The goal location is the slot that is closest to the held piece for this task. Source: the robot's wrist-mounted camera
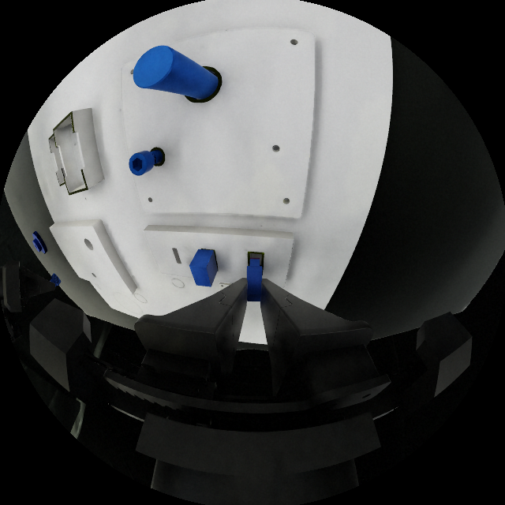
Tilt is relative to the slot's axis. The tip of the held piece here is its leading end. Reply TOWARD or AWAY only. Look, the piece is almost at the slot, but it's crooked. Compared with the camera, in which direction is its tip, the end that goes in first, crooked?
TOWARD

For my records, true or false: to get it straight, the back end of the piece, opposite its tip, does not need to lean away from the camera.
True

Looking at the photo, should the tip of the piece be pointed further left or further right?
It should be pointed further right.

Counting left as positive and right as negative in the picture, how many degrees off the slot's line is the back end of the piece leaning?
-5.6°
